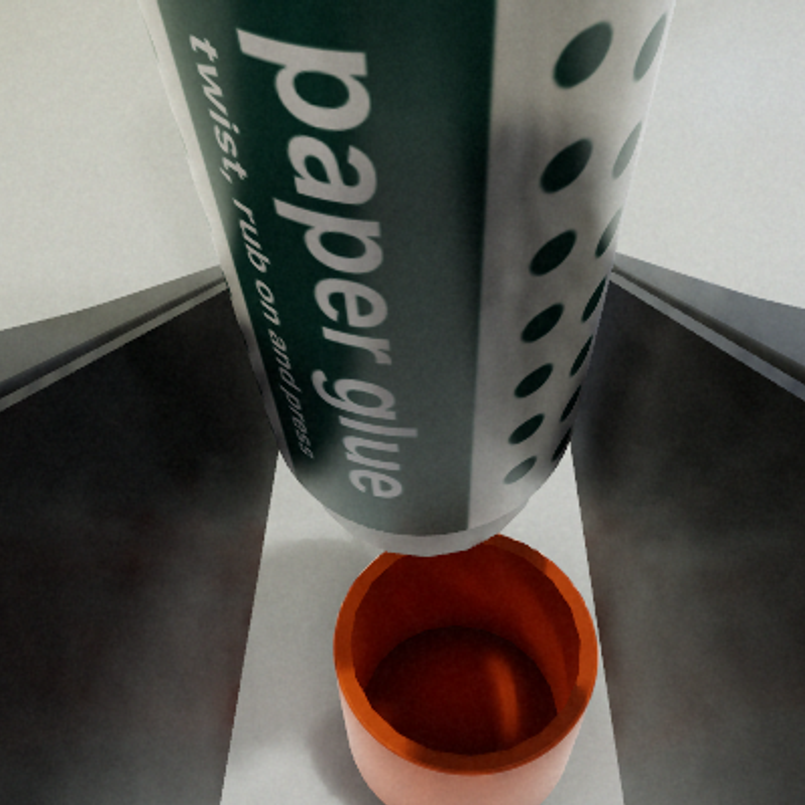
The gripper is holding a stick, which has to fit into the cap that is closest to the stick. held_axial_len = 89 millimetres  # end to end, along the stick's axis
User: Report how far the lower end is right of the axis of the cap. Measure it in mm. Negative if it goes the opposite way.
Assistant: -4.9
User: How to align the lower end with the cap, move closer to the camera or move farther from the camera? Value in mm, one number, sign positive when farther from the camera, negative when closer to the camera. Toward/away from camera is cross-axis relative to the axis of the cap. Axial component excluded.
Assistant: -11.3
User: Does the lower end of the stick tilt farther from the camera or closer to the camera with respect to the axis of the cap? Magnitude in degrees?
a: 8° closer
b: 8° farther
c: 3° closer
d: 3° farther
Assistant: b
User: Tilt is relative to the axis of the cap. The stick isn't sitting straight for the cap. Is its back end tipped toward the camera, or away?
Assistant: Toward
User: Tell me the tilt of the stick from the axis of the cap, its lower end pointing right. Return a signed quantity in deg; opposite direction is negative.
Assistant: 1
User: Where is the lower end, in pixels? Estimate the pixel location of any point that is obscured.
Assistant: (423, 444)
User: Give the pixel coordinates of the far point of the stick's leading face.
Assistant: (427, 341)
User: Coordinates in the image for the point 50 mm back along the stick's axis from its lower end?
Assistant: (409, 58)
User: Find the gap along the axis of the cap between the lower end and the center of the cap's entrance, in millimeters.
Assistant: 21.5 mm
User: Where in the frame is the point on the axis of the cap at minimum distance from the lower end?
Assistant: (471, 548)
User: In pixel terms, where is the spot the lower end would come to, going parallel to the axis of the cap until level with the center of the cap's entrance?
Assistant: (423, 548)
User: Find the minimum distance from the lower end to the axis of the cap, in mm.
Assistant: 12.3 mm
